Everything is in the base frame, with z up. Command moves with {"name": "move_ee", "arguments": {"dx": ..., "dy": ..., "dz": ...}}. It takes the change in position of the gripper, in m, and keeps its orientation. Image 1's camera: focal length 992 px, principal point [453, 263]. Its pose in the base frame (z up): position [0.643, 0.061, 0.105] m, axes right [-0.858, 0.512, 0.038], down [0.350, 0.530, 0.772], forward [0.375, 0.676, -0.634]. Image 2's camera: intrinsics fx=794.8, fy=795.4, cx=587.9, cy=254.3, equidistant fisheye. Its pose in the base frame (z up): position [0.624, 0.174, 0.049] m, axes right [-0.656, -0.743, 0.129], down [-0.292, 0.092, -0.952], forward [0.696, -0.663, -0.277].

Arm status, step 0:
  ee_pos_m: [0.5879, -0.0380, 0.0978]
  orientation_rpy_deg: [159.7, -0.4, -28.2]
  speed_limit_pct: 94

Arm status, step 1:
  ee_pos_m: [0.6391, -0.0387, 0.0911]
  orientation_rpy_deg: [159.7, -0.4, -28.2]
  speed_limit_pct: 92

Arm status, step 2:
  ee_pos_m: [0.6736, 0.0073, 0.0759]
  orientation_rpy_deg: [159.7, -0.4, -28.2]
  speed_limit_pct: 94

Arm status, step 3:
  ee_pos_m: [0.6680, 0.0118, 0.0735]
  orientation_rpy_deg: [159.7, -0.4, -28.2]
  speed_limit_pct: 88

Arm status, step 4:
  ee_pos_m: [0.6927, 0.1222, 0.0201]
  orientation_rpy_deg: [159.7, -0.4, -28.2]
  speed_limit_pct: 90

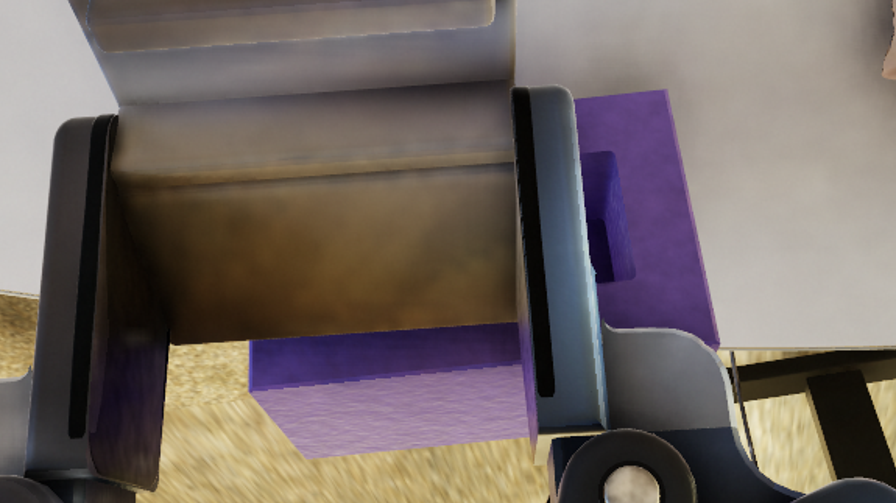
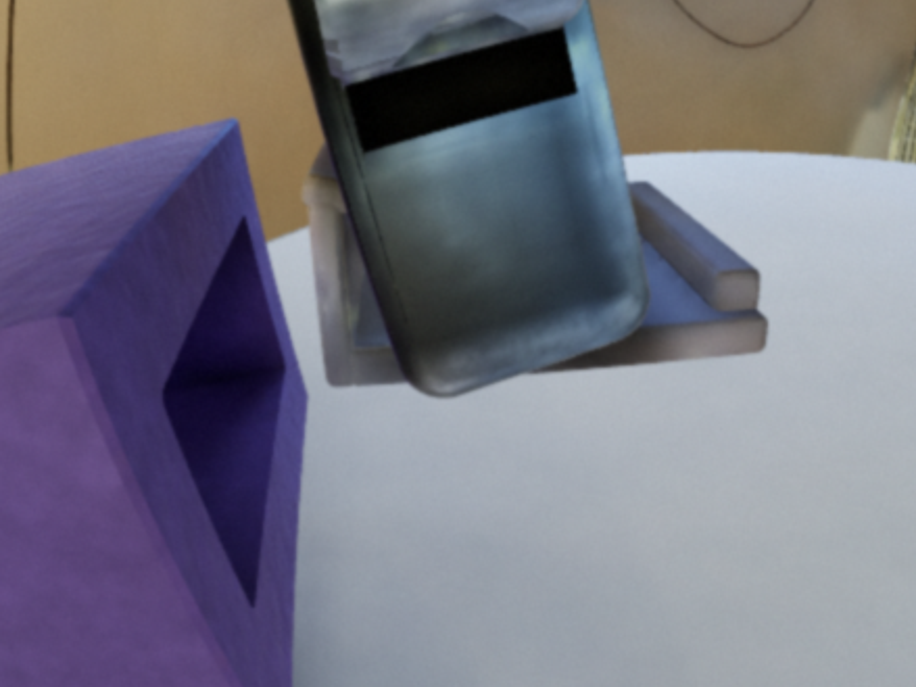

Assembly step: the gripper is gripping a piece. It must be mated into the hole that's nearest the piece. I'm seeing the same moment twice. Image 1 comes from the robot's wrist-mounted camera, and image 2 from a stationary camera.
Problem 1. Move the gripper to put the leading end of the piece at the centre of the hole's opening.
{"name": "move_ee", "arguments": {"dx": -0.0104, "dy": 0.0138, "dz": -0.0119}}
